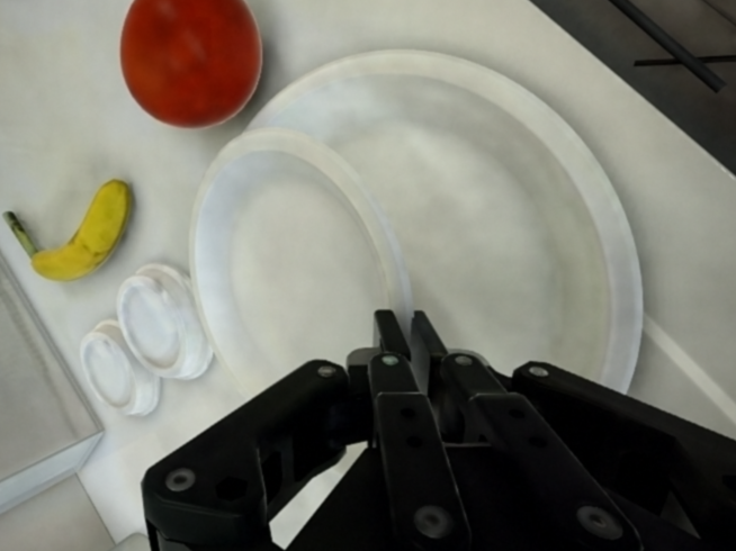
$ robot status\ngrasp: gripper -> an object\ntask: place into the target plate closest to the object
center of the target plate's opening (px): x=360, y=303
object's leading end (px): x=292, y=290
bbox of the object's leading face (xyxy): [224, 174, 386, 397]
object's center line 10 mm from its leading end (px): x=277, y=295
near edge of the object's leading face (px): x=375, y=251
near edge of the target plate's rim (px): x=591, y=218
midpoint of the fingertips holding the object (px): x=396, y=333
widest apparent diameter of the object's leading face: 229 px
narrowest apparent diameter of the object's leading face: 153 px
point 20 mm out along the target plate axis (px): x=339, y=313
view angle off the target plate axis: 33°
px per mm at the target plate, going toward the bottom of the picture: 2.0
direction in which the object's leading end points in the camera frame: [0.68, -0.23, 0.70]
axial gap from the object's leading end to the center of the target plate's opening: 19 mm
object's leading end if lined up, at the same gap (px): x=341, y=312
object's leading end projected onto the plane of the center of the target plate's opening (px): x=313, y=282
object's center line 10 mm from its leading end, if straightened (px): x=279, y=294
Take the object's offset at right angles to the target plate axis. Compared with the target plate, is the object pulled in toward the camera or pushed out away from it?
Pushed out
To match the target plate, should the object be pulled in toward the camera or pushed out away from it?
Pulled in
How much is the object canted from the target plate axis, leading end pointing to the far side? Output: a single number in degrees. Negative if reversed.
-9
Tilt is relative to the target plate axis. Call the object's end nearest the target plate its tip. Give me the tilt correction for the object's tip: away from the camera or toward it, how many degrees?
Away from the camera, 9°
